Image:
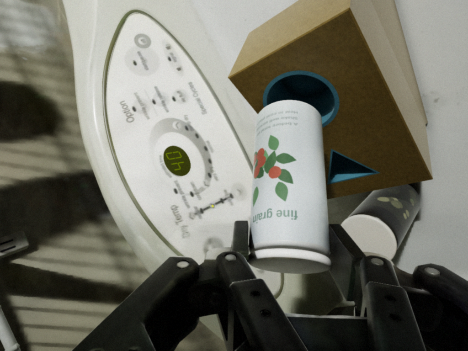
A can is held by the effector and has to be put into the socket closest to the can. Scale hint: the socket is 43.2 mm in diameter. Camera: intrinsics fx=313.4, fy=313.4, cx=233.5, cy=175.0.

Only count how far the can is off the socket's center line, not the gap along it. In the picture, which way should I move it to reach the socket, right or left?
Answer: right
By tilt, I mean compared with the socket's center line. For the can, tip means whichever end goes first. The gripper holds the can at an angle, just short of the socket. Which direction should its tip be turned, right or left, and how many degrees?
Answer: Right, 10 degrees
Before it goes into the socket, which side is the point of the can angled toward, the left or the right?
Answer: It's angled toward the left.
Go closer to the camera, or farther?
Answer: Closer.
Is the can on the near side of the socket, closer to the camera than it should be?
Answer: No
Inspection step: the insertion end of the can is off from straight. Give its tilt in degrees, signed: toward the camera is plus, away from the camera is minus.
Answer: 11°
